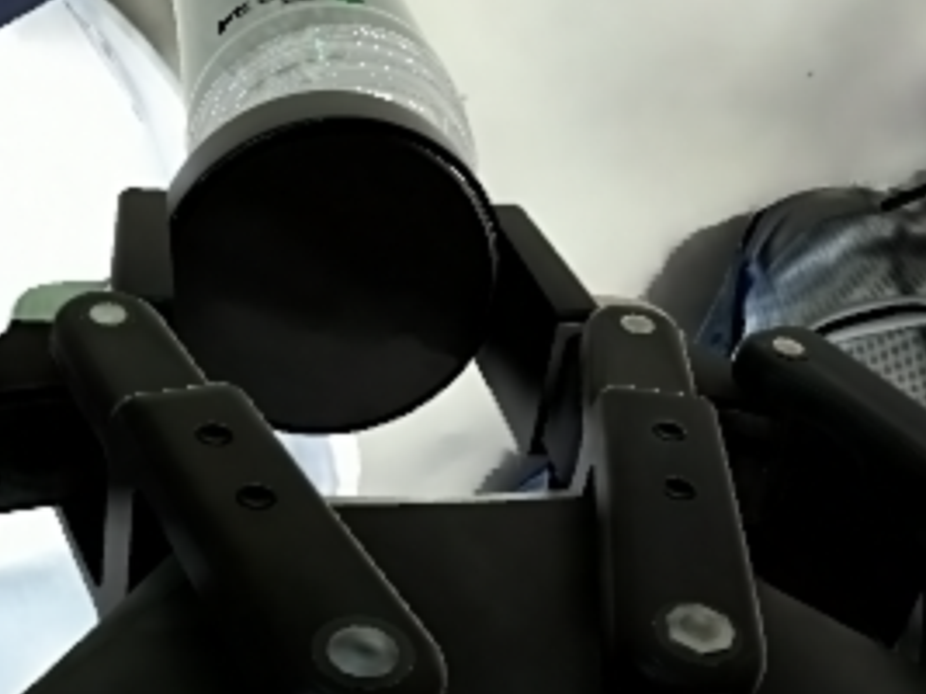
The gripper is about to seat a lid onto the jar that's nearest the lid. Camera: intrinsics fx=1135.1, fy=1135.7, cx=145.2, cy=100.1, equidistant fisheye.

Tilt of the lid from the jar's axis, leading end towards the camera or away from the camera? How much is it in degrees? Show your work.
Leading end at (322, 250)
10 mm back along its center line: (330, 280)
If it were straight, that would be at (332, 291)
The difference has a component of 10.5 px towards the camera
At about 5.55 px/mm, that's 10.5 / 5.55 = 1.9 mm
Its tail end leans asin(1.9 / 10) = 11° that way, so its leading end points away from the camera
Answer: Away, 11 degrees
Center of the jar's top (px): (346, 209)
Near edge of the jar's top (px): (314, 91)
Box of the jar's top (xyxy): [208, 86, 479, 318]
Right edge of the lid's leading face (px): (482, 203)
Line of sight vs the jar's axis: 35 degrees
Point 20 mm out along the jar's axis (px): (369, 288)
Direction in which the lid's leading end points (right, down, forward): [0.02, -0.29, 0.96]
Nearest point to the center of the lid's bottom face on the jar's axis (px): (356, 243)
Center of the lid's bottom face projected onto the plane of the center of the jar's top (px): (313, 216)
